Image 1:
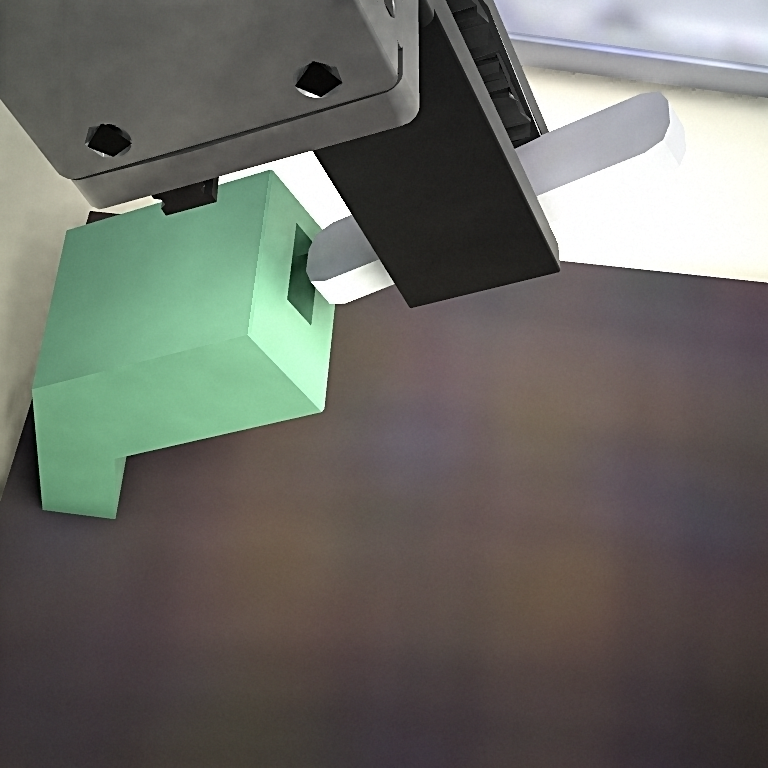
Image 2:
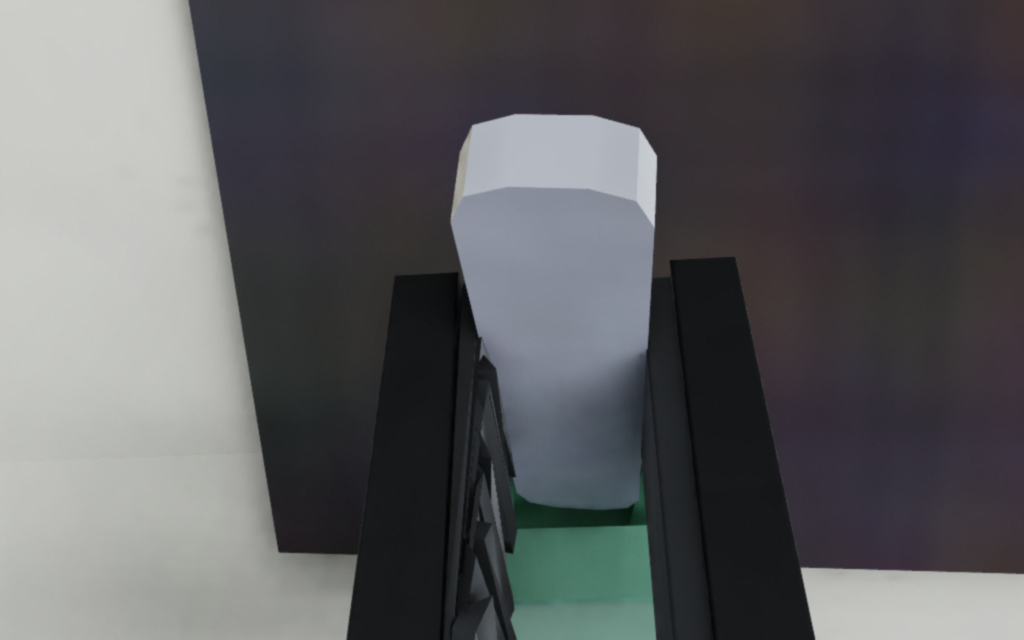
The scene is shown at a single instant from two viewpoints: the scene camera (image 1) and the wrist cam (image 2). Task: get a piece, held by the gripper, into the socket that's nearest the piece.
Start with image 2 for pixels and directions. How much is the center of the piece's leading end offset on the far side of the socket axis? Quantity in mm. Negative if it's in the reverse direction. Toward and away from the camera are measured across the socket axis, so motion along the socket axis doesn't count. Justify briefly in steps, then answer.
Image 2: leading end at (580, 484), socket at (580, 495)
Image 1: leading end at (317, 271), socket at (303, 274)
Let g be the gap along the axis, d the offset away from image 2's camera, and s the offset to the right in image 2
s ≈ -0.3 mm
In image 2 it looks 1.4 mm out along the axis: 0.4 g + 0.92 d = 1.4
In image 1 it looks 2.6 mm out along the axis: 0.9 g + 0.27 d - 0.35 s = 2.6
Solving: g = 2.7 mm, d = 0.4 mm
Answer: 0.4

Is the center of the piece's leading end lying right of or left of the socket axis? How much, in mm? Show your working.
Leading end at (580, 484), socket at (580, 495)
Gap along the axis ≈ 2.7 mm
Pushed straight in, it lands at (579, 492)
Its miss has a component of 1.8 px left
Scale that way ≈ 7.25 px/mm
Offset = 1.8 / 7.25 = 0.2 mm
Answer: 0.2 mm left

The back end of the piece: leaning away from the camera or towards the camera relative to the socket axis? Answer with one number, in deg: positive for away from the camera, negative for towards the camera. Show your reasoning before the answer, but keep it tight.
If it were straight, the piece would be seen about 24° from end-on
It's seen about 19° from end-on
Its back end leans 24 - 19 = 5° towards the camera, so its leading end points away from the camera
Answer: -5

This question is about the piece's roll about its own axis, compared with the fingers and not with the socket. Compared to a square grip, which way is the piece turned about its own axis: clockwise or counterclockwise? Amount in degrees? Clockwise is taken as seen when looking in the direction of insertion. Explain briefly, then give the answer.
Across its leading end, its midline runs from (532, 481) to (628, 487)
Square in the fingers, that would run from (532, 486) to (628, 482)
So it's rolled about 6° clockwise
Answer: 6° clockwise

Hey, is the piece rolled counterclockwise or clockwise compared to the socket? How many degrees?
7° clockwise

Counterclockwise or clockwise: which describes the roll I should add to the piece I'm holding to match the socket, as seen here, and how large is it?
Counterclockwise, 7°.

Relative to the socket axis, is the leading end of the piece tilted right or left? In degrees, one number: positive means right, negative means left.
4
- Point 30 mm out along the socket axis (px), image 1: (443, 236)
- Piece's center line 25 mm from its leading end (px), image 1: (429, 225)
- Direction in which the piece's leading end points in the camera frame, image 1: [-0.85, 0.31, 0.42]
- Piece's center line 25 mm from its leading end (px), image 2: (573, 412)
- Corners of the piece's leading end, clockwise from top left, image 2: (534, 458), (629, 463), (627, 511), (530, 505)
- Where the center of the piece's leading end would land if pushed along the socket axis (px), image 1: (305, 274)
